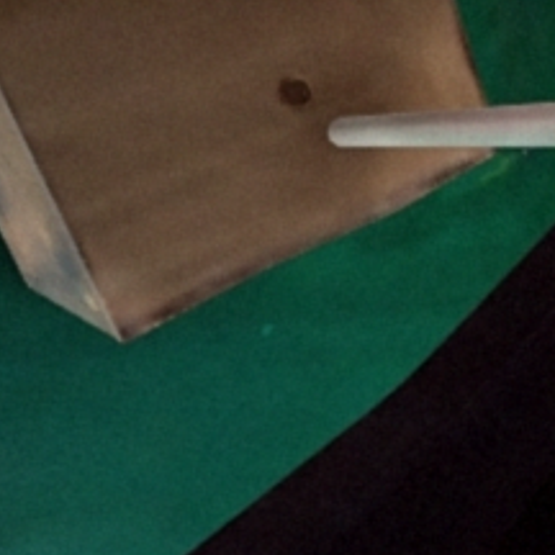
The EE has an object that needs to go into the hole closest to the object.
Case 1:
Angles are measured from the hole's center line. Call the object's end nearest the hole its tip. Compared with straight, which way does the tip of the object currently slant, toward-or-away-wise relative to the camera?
Away from the camera
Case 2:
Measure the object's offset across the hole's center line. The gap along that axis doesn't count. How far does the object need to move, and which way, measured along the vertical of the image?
6.3 mm toward the top
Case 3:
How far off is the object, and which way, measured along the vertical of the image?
6.3 mm toward the bottom
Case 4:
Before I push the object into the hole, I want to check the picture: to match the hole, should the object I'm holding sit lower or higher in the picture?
higher
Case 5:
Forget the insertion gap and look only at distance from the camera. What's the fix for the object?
Move it toward the camera.
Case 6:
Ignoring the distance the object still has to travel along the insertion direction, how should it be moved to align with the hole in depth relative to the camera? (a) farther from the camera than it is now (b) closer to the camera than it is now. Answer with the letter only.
b
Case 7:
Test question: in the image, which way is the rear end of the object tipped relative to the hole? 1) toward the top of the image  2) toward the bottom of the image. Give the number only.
1
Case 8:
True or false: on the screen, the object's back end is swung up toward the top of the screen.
True
